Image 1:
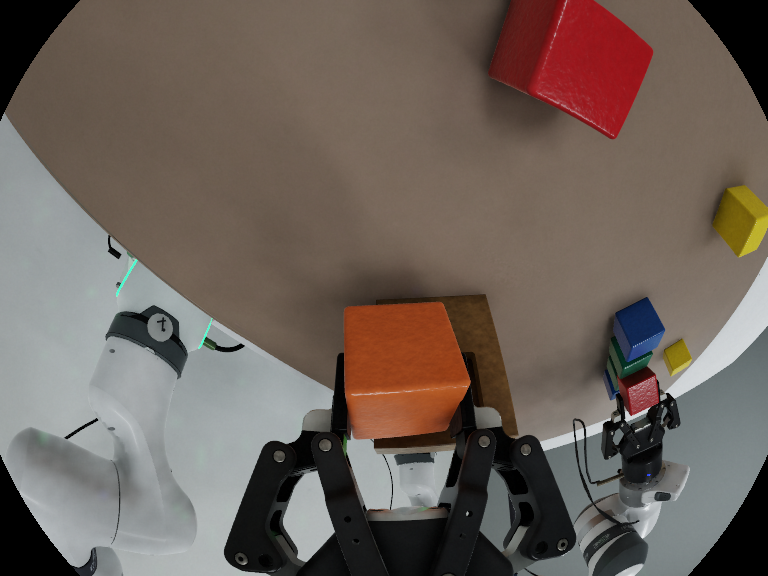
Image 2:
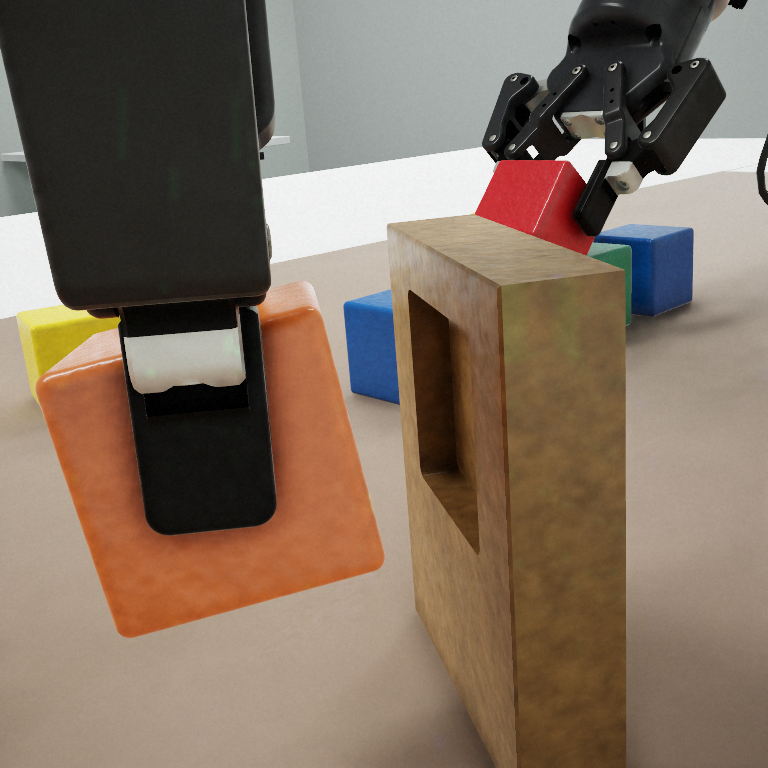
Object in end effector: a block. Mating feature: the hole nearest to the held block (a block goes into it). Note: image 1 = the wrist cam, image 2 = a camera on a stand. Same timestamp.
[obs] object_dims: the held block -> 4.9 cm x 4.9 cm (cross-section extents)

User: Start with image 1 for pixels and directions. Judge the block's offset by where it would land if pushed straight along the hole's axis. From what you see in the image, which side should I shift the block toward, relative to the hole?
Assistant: The right
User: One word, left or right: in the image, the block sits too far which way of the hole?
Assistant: left
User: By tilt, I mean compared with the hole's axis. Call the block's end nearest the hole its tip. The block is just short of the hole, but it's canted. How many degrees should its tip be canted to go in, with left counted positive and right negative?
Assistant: -4°
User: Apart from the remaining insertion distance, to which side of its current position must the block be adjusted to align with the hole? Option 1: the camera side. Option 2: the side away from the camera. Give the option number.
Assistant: 2
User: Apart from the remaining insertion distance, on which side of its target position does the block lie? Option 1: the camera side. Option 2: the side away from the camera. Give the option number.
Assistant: 1
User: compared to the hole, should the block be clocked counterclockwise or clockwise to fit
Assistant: clockwise
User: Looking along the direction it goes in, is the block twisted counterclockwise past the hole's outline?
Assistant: Yes.
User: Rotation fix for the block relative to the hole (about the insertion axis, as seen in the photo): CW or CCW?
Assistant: CW
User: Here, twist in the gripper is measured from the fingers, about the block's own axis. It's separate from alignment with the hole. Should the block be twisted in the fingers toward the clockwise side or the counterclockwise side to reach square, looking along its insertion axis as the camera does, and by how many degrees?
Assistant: the clockwise side, 5 degrees
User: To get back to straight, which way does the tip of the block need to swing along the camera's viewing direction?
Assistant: Away from the camera
